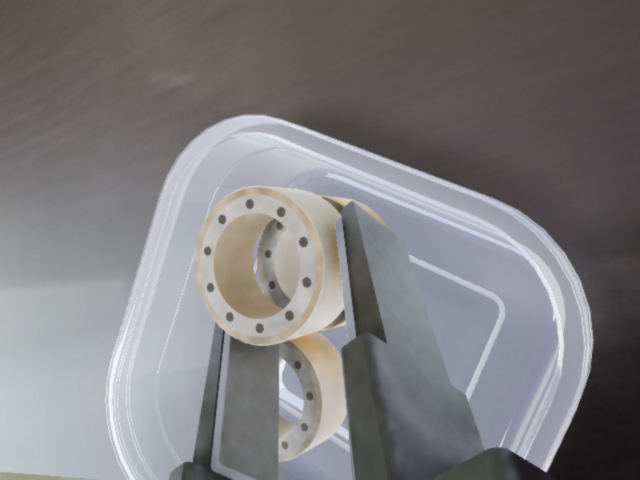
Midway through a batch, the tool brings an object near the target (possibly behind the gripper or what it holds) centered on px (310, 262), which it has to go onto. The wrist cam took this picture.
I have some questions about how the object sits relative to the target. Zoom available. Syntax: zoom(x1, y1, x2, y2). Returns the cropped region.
zoom(180, 110, 430, 360)
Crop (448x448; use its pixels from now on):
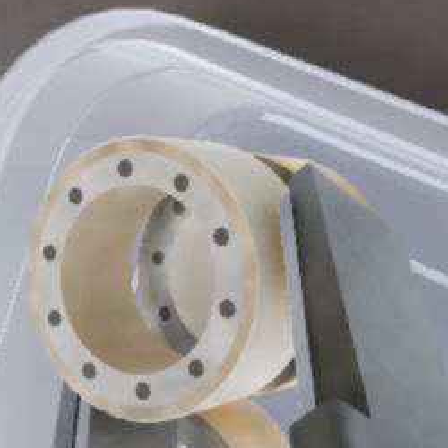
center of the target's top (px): (234, 274)
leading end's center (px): (201, 272)
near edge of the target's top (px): (345, 267)
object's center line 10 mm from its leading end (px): (165, 276)
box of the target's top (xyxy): [137, 151, 342, 397]
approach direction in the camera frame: [0.51, 0.00, 0.86]
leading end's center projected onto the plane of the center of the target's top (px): (243, 270)
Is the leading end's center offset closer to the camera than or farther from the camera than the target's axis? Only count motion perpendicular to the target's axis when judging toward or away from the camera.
closer
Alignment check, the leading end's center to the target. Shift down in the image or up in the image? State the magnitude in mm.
0.5 mm down
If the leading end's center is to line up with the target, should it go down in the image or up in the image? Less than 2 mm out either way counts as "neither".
neither
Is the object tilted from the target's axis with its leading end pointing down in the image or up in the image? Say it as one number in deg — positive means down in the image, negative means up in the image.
-1
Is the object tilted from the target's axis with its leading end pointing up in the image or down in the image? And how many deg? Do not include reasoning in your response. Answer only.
1° up
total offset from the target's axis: 1.8 mm
